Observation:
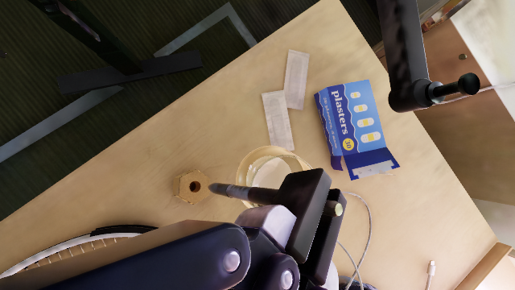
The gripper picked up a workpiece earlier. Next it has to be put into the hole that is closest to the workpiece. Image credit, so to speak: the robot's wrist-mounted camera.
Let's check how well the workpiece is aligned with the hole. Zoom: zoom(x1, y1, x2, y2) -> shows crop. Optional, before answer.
zoom(140, 140, 240, 240)
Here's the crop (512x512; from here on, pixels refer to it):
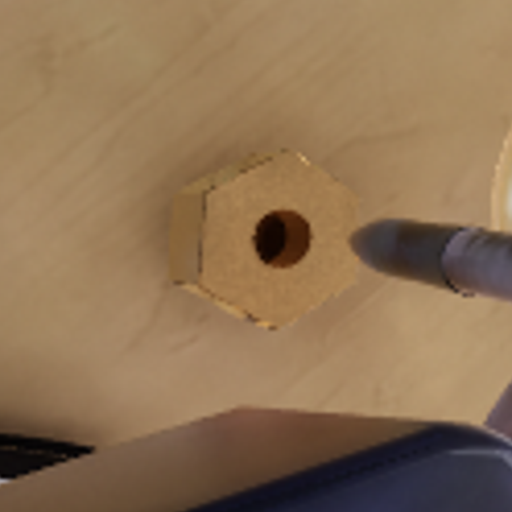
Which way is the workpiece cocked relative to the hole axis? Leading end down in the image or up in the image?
Up
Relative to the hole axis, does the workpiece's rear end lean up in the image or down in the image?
Down
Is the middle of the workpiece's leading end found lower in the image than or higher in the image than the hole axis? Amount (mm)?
Higher, 1 mm
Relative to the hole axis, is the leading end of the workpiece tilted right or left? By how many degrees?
Left, 2 deg
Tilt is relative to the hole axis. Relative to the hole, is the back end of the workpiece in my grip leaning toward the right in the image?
Yes
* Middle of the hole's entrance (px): (282, 238)
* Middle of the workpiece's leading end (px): (350, 239)
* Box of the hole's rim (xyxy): [253, 209, 311, 267]
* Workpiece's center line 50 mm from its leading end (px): (470, 260)
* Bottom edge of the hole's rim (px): (281, 268)
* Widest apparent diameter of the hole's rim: 60 px
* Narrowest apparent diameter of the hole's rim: 57 px
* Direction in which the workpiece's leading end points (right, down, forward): [-0.54, 0.11, 0.83]
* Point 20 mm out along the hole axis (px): (306, 239)
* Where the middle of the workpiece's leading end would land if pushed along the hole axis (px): (266, 235)
